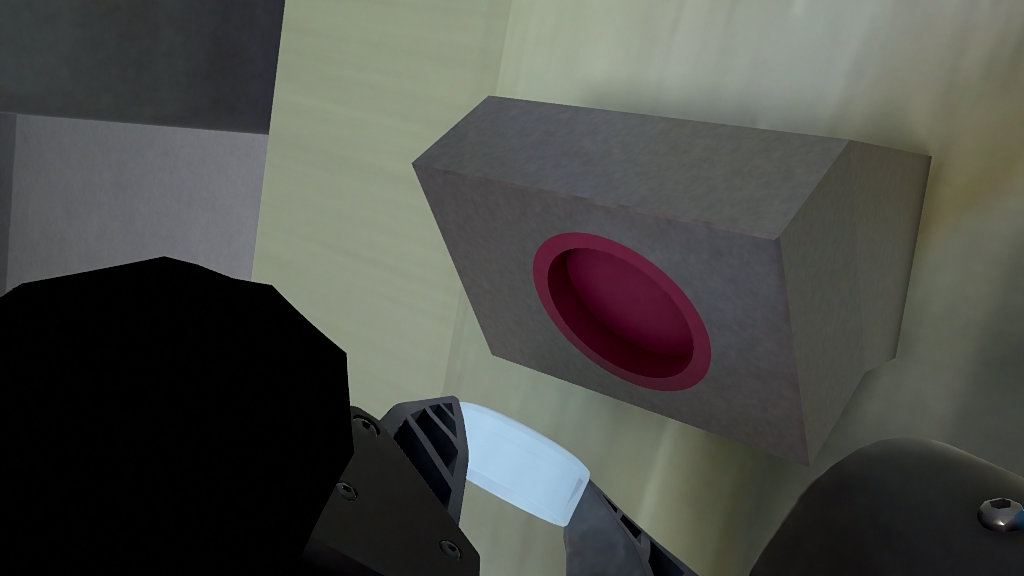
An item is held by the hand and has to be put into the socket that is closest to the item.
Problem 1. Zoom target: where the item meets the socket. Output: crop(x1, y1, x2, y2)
crop(340, 140, 750, 550)
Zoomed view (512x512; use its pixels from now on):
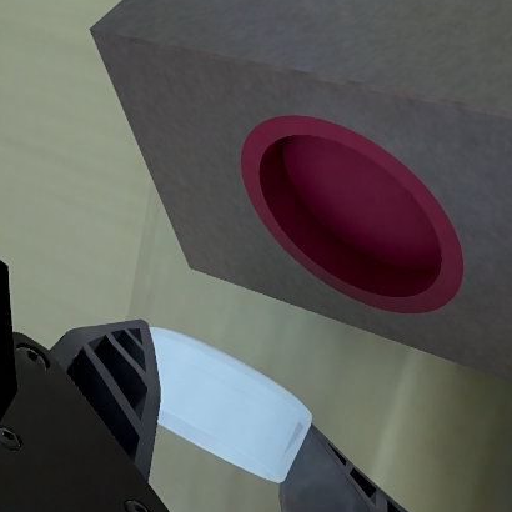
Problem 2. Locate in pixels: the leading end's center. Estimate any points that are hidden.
(230, 370)
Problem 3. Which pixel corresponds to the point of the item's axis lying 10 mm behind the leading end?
(202, 423)
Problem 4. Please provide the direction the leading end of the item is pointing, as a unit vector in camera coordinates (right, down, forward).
[0.47, -0.84, 0.27]
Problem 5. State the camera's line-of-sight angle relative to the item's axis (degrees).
82
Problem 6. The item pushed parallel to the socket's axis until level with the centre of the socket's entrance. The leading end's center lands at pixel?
(319, 260)
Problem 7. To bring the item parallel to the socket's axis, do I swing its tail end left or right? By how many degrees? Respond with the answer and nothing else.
12 deg left
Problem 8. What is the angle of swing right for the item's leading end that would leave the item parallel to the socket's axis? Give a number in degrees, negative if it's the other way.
12
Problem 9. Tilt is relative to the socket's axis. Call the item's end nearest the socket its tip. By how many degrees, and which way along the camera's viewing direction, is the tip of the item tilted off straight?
15° toward the camera
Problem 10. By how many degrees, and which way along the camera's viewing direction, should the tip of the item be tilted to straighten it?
15° away from the camera
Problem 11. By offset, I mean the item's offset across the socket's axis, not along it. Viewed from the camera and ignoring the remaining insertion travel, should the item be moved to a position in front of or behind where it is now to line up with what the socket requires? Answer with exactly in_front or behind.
in_front
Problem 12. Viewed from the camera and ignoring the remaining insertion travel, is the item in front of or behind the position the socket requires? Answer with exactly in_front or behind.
behind
